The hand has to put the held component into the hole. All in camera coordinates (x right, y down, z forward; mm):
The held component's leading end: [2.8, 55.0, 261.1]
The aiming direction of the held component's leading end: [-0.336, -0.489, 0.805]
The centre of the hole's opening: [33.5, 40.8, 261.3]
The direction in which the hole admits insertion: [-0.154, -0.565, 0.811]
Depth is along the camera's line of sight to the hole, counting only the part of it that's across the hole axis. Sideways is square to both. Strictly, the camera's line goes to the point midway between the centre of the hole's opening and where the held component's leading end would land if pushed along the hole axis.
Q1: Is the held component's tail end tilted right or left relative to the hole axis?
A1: Right
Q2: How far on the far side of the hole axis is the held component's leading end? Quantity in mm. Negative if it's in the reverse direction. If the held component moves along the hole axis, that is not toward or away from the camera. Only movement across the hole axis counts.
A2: +3.6
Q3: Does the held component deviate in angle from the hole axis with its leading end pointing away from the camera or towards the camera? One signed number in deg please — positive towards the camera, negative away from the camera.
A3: -1
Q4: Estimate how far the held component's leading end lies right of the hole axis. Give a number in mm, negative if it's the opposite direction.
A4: -33.5
